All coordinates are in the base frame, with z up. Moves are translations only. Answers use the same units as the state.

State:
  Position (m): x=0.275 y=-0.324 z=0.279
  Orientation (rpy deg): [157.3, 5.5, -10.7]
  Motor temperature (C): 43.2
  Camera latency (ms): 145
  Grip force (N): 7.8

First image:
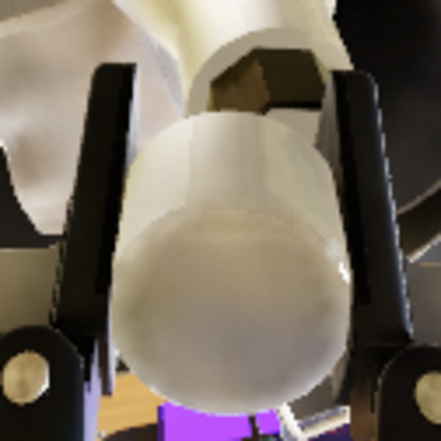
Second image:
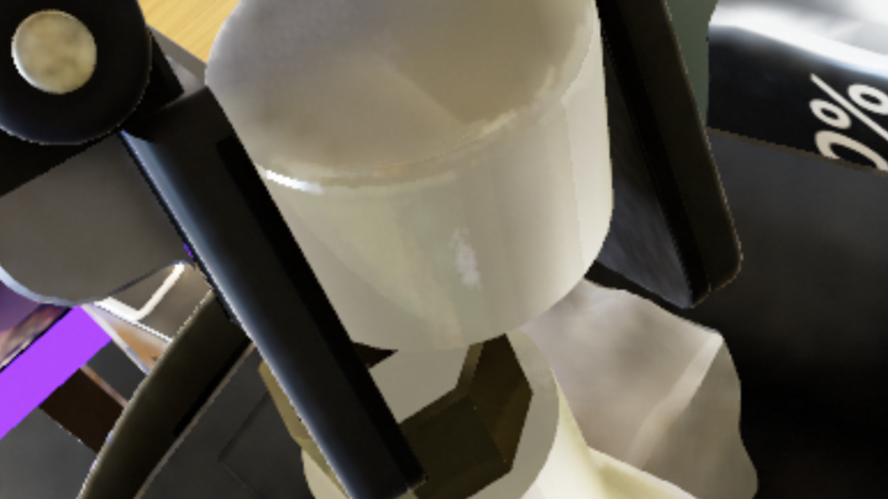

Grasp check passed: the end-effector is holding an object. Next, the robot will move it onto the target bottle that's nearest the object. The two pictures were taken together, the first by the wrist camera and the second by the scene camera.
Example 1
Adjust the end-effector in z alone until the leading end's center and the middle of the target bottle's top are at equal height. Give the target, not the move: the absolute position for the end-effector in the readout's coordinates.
x=0.275 y=-0.324 z=0.266
